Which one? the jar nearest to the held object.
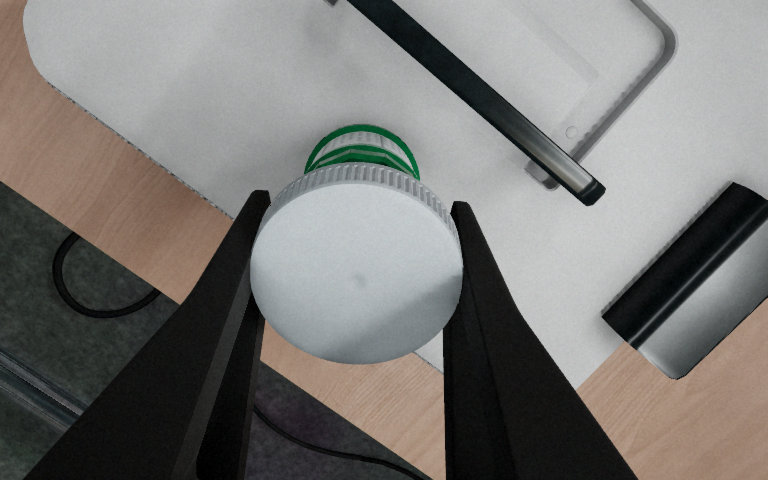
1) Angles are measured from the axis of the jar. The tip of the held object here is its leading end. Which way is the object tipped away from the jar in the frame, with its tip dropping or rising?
rising
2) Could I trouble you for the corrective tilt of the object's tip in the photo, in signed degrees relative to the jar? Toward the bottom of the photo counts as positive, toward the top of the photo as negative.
+11.7°
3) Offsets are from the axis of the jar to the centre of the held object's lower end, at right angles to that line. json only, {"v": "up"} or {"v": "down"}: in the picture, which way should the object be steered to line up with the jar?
{"v": "down"}
